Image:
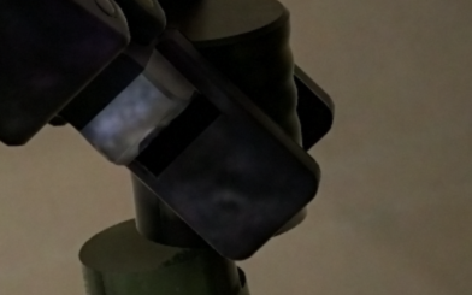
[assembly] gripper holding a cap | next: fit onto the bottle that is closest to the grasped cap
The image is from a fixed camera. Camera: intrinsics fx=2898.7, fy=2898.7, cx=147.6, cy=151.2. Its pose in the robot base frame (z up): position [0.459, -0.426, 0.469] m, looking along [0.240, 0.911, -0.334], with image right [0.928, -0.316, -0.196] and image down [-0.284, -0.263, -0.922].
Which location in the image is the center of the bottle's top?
x=152, y=240
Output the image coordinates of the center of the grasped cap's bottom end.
x=222, y=216
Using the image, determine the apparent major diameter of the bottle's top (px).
150 px
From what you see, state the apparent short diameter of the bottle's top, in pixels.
55 px
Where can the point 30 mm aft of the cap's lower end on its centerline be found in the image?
x=205, y=56
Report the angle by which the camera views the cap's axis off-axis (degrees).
69°
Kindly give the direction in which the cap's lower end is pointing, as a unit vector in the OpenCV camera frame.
[0.11, 0.94, 0.33]
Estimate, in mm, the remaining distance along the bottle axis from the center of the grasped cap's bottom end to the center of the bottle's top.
4.8 mm
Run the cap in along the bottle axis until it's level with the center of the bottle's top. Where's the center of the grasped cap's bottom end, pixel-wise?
x=227, y=240
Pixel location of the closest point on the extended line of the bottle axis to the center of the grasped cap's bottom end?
x=147, y=216
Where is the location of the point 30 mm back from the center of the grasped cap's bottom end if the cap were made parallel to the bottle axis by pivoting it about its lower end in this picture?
x=190, y=59
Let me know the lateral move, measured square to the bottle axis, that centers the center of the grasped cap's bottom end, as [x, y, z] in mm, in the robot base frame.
[-10.6, 10.7, 0.0]
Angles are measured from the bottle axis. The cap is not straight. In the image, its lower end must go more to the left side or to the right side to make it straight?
right
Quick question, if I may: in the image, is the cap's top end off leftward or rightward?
It is off 5° rightward.
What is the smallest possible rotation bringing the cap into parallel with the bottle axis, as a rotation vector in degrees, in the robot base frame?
[-1, -5, 0]
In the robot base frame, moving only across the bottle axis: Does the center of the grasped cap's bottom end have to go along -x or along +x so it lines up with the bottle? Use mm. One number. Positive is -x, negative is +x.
+10.6
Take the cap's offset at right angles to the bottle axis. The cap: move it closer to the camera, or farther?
Farther
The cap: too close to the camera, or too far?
Too close
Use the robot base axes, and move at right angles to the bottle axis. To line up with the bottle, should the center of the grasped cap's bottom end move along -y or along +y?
+y
